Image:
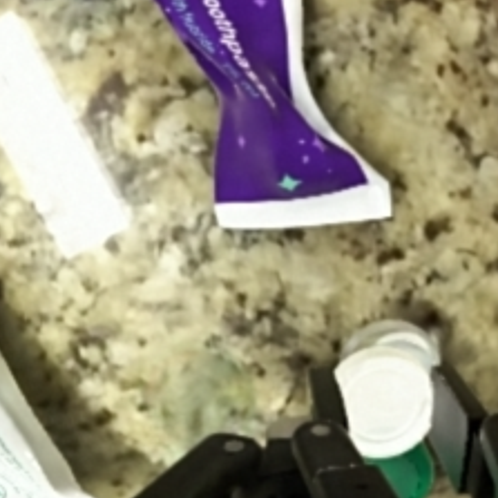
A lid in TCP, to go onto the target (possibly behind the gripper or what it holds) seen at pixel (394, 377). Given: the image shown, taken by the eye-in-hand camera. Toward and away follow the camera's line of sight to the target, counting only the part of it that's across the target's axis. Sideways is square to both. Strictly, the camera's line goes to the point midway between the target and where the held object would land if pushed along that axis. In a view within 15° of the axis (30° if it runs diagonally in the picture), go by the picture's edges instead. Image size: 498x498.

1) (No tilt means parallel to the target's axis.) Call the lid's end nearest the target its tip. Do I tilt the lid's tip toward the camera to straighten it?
Yes.

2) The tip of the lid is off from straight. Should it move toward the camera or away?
toward

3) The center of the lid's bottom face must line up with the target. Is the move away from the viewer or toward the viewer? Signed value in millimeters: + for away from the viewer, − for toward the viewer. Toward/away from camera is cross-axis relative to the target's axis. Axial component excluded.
0.0
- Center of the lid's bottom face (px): (378, 398)
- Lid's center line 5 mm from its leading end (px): (381, 405)
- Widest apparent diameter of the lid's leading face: 108 px
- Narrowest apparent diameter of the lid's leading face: 99 px
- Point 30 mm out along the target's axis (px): (417, 427)
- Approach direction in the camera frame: [0.00, -0.38, 0.92]
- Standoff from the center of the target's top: 7.8 mm
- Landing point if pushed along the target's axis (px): (374, 387)
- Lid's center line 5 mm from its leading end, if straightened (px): (381, 406)
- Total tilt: 5°
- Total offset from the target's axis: 6.8 mm
